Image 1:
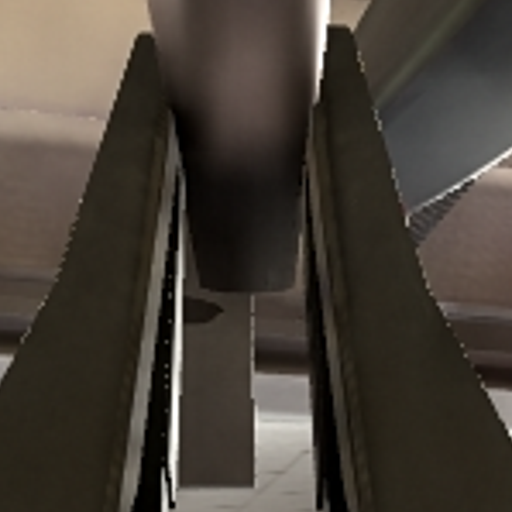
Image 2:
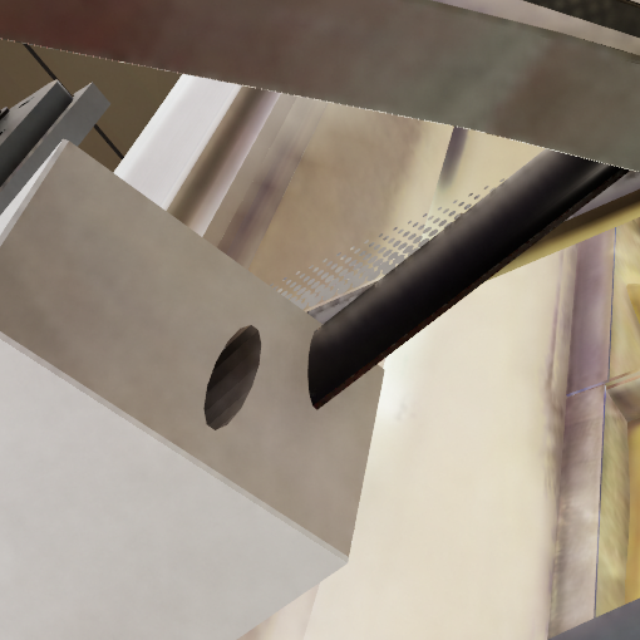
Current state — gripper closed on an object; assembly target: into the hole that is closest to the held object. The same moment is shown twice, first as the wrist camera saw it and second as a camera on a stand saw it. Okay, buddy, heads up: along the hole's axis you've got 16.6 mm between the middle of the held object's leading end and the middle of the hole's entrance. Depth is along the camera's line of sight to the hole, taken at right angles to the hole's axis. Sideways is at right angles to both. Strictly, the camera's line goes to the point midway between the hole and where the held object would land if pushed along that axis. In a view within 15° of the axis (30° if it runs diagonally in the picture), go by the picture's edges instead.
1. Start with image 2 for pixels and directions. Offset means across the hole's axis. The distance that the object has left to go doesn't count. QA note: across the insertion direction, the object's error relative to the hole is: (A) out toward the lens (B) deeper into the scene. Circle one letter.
A
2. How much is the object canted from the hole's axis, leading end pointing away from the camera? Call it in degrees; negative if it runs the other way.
-16
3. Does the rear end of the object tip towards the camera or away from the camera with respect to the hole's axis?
away
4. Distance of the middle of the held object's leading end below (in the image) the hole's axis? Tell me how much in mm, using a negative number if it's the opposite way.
5.4
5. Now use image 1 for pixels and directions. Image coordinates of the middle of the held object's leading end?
[246, 285]
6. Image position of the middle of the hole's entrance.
[175, 309]
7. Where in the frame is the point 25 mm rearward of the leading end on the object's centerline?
[245, 233]
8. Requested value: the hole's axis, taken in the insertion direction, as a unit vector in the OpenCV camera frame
[-0.19, 0.36, 0.91]
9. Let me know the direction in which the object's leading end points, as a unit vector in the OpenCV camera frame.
[0.05, 0.49, 0.87]
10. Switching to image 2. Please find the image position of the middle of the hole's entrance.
[234, 374]
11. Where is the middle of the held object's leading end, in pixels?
[318, 366]
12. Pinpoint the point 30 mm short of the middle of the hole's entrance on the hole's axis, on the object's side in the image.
[397, 230]
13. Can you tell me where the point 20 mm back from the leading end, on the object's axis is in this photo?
[463, 253]
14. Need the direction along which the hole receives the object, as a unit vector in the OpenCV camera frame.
[-0.65, 0.55, 0.52]
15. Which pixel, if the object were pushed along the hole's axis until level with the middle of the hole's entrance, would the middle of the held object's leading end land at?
[228, 441]
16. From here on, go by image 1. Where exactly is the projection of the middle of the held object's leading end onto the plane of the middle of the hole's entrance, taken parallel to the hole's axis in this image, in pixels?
[226, 299]
